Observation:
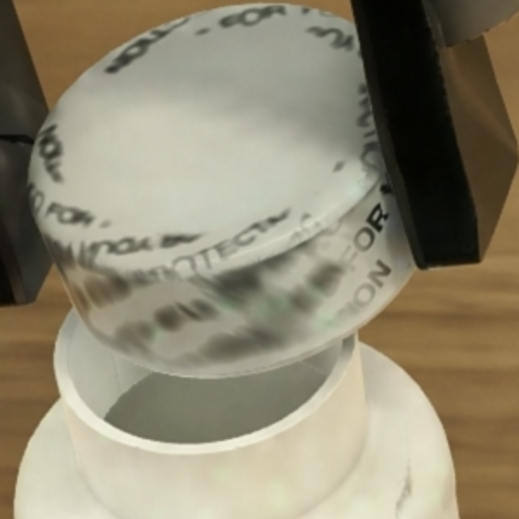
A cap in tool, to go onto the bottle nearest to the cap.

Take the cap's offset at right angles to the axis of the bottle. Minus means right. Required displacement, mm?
7.0 mm
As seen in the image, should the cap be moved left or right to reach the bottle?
Left
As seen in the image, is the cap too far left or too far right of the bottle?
Too far right
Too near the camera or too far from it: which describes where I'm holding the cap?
Too far from it.
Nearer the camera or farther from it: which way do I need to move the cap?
Nearer the camera.
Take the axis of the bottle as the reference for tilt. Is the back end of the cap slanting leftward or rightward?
It slants leftward.
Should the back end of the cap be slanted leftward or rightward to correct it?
It should be slanted rightward.
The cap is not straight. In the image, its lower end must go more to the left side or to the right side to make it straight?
left
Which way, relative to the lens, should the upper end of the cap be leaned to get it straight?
Toward the lens
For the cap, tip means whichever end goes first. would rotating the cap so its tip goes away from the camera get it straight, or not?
yes
